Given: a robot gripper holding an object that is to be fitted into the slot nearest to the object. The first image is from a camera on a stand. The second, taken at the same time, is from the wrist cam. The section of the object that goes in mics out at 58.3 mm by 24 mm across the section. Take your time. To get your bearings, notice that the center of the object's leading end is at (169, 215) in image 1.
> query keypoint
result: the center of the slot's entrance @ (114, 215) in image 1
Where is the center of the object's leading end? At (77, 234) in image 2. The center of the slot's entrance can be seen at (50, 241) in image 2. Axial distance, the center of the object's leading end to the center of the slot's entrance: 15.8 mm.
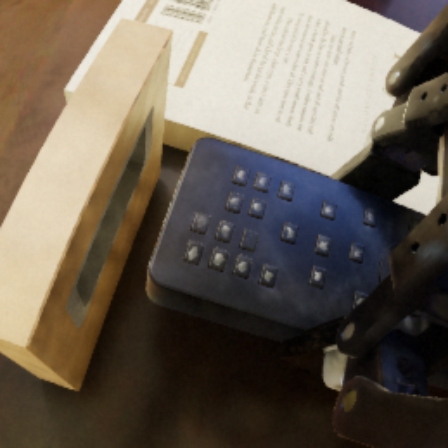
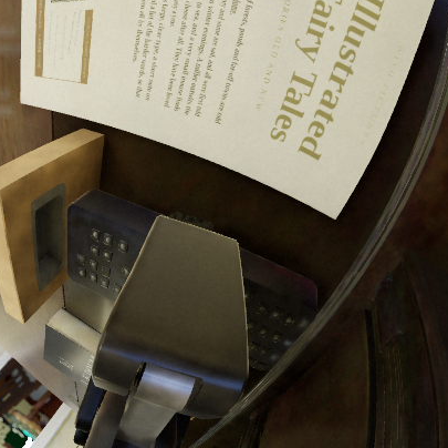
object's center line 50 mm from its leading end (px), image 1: (308, 259)
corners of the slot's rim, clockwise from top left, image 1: (146, 122), (144, 164), (85, 310), (75, 285)
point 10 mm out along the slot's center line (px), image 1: (143, 224)
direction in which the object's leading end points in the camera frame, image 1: [-0.95, -0.30, -0.07]
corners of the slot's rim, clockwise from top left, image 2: (33, 211), (62, 192), (63, 263), (40, 284)
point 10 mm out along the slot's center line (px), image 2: (62, 247)
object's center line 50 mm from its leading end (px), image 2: (153, 269)
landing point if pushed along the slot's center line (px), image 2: (56, 224)
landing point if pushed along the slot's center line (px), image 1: (124, 201)
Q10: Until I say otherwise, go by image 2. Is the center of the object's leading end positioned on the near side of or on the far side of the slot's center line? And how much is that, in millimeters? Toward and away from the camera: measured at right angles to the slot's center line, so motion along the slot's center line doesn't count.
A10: near side, 2 mm
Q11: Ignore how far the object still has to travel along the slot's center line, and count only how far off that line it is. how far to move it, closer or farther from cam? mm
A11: farther, 2 mm
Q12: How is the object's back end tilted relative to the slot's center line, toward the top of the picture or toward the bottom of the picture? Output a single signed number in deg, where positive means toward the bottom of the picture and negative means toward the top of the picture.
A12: -1.3
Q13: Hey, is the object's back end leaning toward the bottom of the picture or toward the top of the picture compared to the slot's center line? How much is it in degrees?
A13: up, 1.3°
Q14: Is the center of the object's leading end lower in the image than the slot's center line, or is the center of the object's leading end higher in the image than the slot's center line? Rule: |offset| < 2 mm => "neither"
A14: higher
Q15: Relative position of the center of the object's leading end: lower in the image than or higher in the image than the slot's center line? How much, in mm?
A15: higher, 11 mm
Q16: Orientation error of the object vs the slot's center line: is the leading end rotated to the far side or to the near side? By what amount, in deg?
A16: near side, 0.3°
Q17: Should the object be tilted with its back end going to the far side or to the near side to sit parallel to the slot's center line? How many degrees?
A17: near side, 0.3°
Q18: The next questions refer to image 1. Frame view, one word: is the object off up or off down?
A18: up
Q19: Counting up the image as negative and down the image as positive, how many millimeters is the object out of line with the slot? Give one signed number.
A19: -5 mm
